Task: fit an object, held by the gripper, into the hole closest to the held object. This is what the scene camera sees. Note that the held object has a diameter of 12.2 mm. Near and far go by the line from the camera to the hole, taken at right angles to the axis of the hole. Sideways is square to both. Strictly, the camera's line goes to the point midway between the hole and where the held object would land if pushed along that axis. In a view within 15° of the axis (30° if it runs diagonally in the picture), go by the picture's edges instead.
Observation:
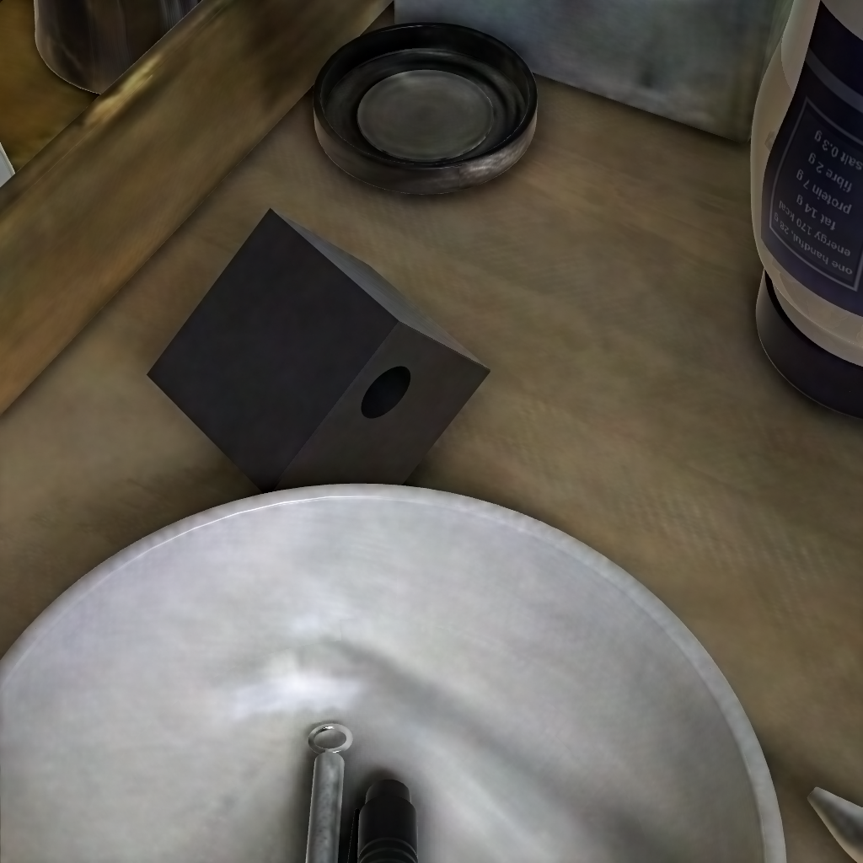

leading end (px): [811, 792]
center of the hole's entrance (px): [386, 392]
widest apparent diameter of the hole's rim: 64 px
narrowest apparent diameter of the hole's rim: 32 px
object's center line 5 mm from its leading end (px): [834, 811]
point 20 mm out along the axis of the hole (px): [448, 449]
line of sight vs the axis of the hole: 60°
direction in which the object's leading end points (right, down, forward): [-0.74, -0.61, 0.29]
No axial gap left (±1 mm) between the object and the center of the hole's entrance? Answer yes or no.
no
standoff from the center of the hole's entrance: 117.9 mm
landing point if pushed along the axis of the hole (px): [384, 400]
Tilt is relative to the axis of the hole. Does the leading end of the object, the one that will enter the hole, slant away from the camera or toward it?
toward
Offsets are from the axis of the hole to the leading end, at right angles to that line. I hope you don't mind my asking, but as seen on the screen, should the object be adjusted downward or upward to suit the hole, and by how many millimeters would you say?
Upward, 1.5 mm
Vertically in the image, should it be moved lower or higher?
Higher
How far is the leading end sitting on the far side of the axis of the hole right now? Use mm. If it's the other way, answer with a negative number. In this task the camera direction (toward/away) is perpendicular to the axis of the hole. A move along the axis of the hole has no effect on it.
1.9
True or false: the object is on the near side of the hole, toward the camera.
False
